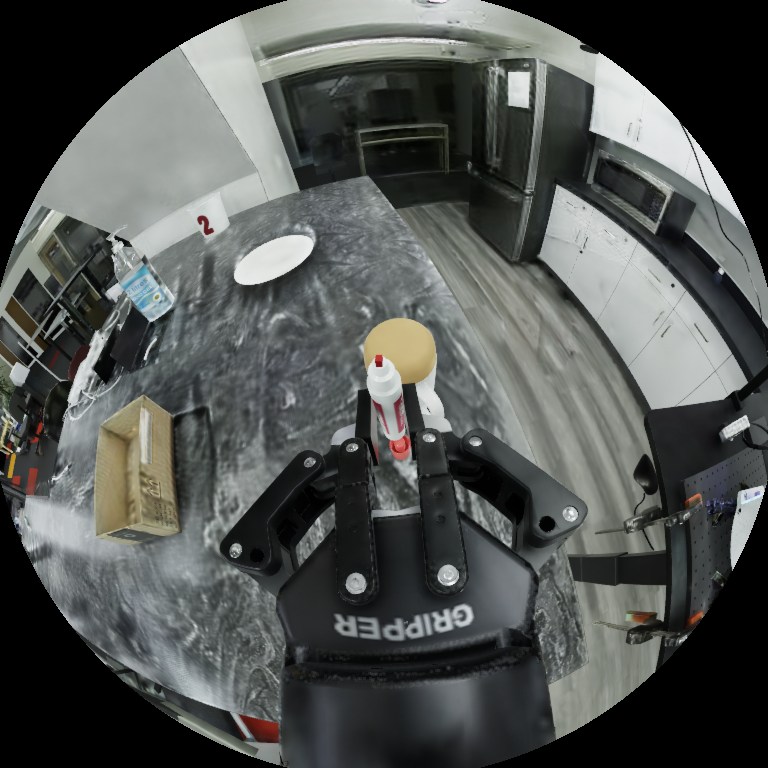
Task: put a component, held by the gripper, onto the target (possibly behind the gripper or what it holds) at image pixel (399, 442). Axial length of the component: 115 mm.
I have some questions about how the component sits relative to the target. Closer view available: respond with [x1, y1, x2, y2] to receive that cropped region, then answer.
[350, 370, 450, 470]
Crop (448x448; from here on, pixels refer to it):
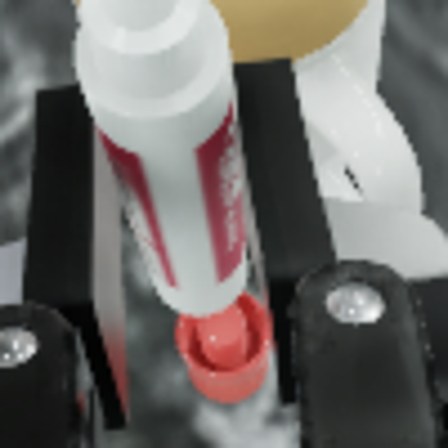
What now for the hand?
Tilt the component's top 6 degrees further from the camera, pivoting on its lower end. Move the component 2.2 mm to the right and 2.8 mm nearer to the camera. Then push it straight on.
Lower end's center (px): (200, 271)
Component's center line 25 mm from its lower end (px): (191, 230)
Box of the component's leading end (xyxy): [153, 226, 247, 316]
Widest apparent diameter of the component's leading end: 95 px
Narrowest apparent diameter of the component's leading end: 90 px
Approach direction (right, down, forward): [0.10, 0.52, 0.85]
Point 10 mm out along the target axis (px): (218, 306)
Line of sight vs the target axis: 19 degrees
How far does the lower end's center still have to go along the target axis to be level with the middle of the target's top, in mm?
Hard to tell at this size: probably 6 to 31 mm. A closer look would help.
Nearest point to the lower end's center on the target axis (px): (215, 283)
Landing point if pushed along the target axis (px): (208, 312)
